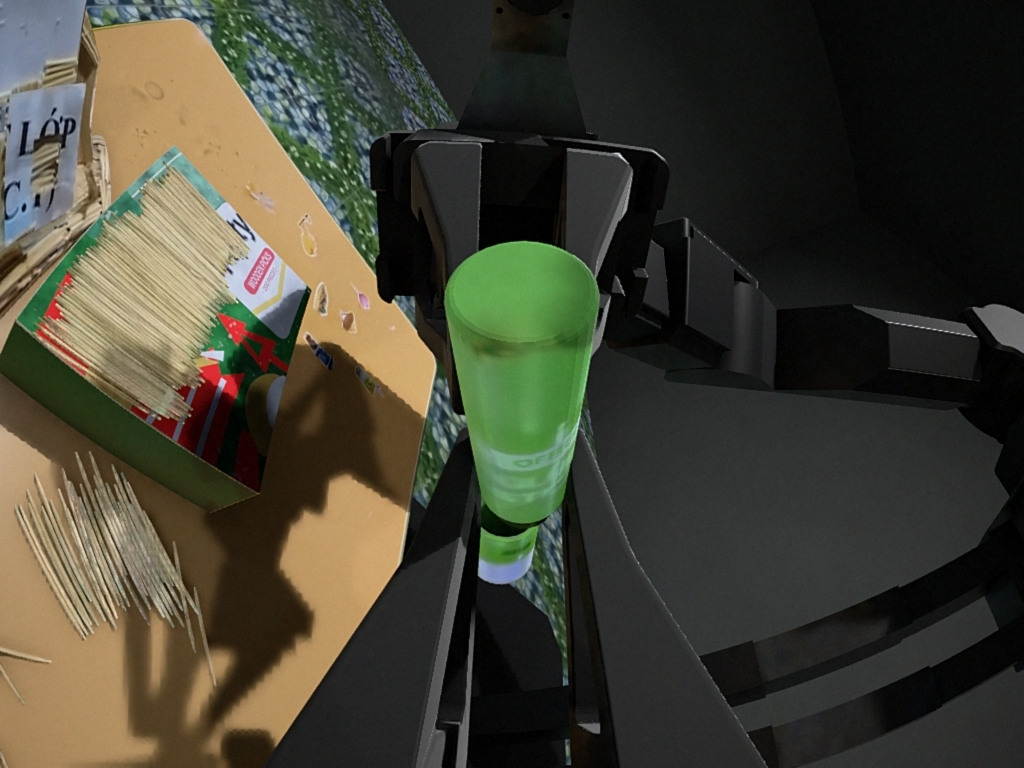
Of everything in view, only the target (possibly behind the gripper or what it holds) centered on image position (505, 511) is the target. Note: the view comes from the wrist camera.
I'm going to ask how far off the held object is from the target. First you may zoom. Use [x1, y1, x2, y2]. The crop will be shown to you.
[310, 220, 720, 630]
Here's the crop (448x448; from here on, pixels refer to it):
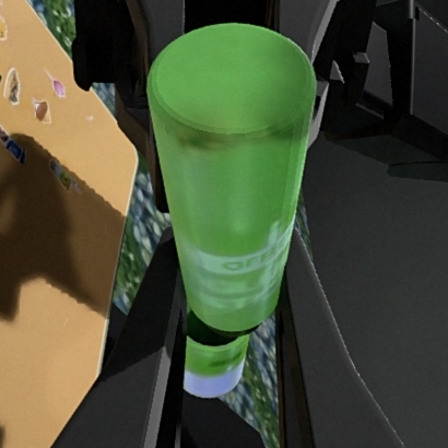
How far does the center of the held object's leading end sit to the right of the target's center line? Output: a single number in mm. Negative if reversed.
4.2
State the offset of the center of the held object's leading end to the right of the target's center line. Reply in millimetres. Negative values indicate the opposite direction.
4.2
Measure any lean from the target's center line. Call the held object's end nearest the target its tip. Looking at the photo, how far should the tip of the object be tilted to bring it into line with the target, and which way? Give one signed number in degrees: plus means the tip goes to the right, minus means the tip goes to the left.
-4°
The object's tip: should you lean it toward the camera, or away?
toward
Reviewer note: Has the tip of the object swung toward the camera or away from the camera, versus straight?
The tip has swung 16° away from the camera.
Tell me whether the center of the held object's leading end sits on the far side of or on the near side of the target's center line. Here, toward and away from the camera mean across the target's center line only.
Near side
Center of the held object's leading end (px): [233, 305]
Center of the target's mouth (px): [213, 318]
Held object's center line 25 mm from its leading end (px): [233, 253]
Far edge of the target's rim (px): [216, 292]
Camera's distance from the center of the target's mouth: 13.1 cm
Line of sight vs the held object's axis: 21 degrees
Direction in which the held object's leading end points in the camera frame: [0.02, 0.57, 0.82]
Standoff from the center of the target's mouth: 13.0 mm
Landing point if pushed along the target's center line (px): [228, 338]
